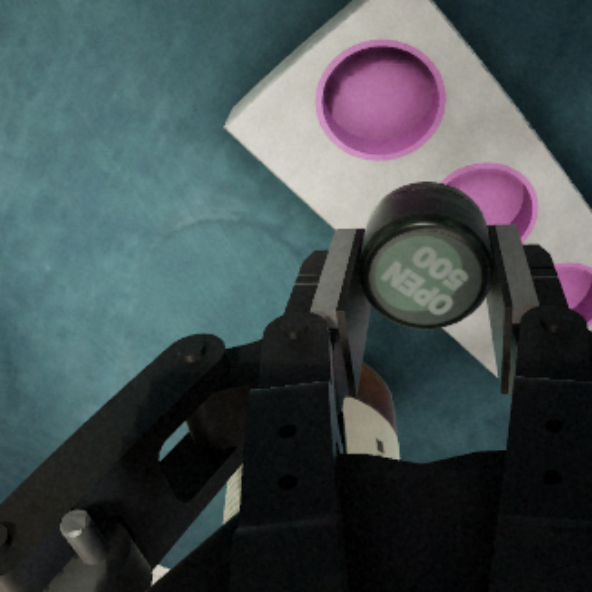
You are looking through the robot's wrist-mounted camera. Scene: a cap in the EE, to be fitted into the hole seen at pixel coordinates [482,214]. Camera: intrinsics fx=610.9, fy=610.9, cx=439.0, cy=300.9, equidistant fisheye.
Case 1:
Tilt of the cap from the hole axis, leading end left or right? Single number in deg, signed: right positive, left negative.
6
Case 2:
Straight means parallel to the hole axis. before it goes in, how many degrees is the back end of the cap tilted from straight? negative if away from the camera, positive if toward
+5°
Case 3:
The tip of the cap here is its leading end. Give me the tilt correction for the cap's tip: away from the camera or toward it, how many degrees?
Toward the camera, 5°
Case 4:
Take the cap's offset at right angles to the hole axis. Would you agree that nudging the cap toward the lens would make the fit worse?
Yes
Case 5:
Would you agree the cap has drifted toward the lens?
Yes
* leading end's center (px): (427, 236)
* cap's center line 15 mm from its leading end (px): (426, 269)
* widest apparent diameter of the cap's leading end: 122 px
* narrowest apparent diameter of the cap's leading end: 106 px
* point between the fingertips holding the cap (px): (427, 274)
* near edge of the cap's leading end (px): (409, 183)
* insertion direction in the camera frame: [-0.13, -0.62, 0.78]
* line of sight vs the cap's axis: 29°
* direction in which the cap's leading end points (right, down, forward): [-0.01, -0.58, 0.82]
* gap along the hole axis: 37.7 mm
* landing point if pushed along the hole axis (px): (412, 169)
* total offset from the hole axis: 27.7 mm
